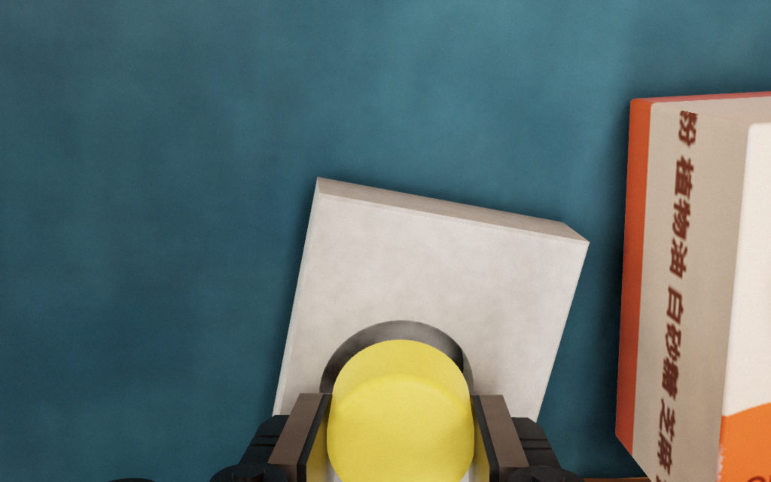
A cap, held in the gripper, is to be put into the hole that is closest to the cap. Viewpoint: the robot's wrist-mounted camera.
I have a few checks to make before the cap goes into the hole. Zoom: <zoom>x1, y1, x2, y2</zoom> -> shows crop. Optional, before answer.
<zoom>280, 192, 570, 482</zoom>
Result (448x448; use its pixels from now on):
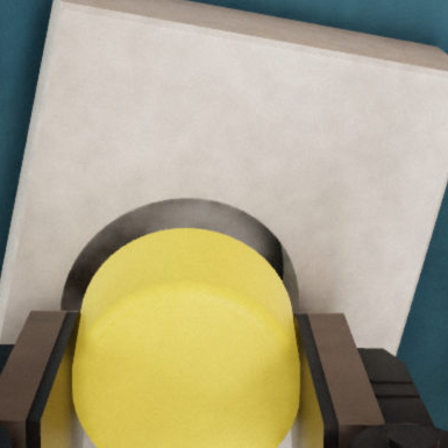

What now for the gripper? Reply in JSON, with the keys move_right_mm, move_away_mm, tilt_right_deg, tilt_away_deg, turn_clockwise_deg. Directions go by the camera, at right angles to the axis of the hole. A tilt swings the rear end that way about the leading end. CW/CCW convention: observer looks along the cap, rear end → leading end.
{"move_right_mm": -0.2, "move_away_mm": -0.7, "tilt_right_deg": 8, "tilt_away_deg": 2, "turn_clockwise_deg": 0}

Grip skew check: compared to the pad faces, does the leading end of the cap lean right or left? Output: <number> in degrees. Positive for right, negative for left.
-1

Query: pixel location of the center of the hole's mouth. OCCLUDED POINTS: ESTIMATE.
[181, 309]

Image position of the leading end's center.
[186, 325]

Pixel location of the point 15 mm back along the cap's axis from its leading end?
[186, 381]

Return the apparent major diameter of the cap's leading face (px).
213 px

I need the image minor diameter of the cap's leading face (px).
189 px

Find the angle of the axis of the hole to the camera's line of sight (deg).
29 degrees

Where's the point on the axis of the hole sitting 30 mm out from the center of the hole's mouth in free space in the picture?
[213, 428]

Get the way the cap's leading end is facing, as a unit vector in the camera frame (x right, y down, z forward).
[0.02, -0.29, 0.96]

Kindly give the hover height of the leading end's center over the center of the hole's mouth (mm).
3.4 mm

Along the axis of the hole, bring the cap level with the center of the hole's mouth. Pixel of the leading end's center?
[183, 313]

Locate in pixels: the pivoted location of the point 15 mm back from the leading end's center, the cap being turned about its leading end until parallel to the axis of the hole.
[201, 381]
